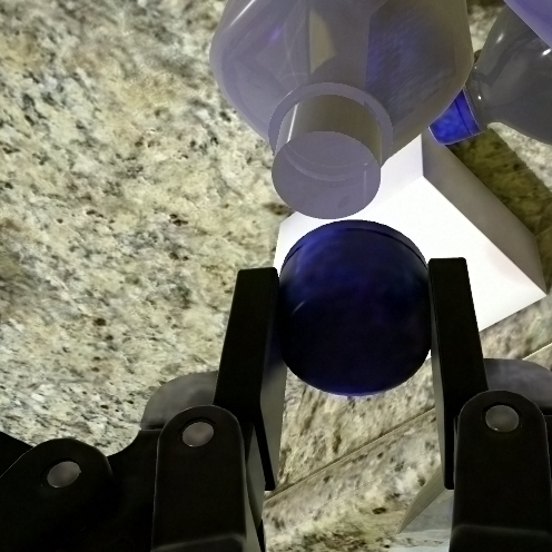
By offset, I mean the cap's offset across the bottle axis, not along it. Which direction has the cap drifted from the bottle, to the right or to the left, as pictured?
It has drifted to the right.

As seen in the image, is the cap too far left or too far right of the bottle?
Too far right

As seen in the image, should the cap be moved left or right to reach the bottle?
Left

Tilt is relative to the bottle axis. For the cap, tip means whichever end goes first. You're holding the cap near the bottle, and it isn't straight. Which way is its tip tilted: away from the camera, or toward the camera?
away

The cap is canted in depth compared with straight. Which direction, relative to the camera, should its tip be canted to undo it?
Toward the camera

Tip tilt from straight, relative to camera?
9° away from the camera.
